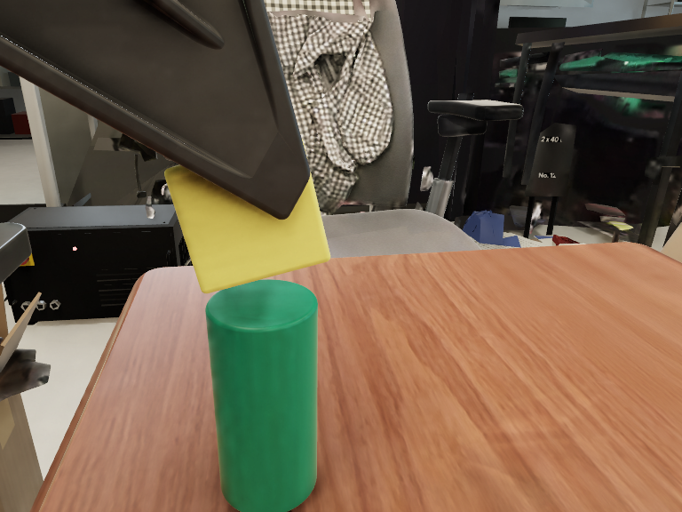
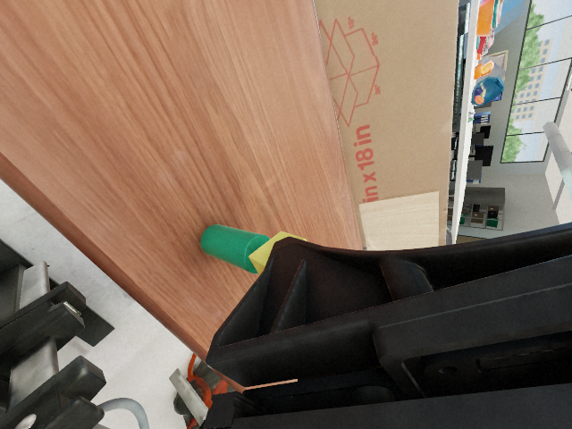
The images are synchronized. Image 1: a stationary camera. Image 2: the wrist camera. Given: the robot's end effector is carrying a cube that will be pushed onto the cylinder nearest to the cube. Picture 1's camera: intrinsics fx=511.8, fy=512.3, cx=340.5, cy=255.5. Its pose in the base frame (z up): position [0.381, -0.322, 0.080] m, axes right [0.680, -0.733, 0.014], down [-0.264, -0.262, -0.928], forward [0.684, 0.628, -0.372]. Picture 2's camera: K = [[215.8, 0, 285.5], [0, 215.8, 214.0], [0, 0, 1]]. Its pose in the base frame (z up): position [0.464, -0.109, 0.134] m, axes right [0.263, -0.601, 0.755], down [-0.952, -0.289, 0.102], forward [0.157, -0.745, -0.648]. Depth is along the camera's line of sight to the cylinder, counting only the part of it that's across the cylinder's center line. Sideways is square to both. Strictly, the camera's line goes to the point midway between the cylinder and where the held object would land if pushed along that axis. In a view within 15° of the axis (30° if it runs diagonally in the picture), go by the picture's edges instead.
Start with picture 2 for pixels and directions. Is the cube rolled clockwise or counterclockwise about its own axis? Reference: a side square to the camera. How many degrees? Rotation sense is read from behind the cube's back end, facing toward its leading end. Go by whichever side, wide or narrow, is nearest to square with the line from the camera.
27 deg clockwise
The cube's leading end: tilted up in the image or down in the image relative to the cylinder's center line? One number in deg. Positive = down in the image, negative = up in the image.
-6
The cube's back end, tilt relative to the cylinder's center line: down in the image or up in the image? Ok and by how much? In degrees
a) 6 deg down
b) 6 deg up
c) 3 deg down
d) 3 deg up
a
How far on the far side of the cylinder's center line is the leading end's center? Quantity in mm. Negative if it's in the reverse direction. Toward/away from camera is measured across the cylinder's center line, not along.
+2.8
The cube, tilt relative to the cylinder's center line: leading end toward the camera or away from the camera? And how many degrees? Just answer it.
15 deg away
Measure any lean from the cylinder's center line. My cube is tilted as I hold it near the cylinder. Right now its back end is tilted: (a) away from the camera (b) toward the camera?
b
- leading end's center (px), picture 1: (268, 263)
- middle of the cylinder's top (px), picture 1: (262, 301)
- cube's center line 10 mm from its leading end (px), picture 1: (257, 225)
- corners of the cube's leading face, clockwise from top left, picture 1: (215, 265), (320, 237), (332, 261), (201, 296)
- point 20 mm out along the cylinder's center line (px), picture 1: (259, 229)
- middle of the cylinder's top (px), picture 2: (260, 254)
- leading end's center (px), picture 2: (273, 258)
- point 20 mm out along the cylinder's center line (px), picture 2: (280, 260)
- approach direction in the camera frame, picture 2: [-0.75, -0.10, 0.65]
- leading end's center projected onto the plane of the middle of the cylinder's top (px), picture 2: (262, 254)
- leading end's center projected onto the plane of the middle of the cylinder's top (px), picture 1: (269, 304)
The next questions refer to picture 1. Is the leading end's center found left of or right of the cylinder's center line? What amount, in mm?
1.9 mm right
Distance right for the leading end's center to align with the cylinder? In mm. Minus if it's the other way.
-1.9
